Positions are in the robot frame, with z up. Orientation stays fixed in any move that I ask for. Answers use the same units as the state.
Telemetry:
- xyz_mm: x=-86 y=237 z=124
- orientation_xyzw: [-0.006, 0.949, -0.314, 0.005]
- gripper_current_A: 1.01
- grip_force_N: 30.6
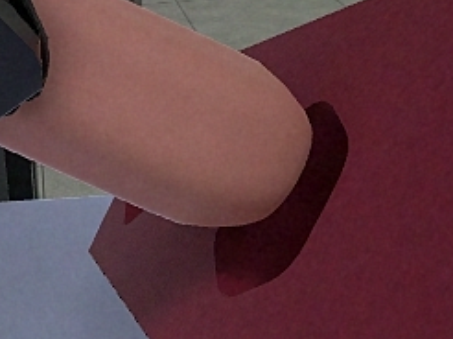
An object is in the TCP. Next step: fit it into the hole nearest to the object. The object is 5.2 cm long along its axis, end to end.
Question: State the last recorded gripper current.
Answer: 1.01 A
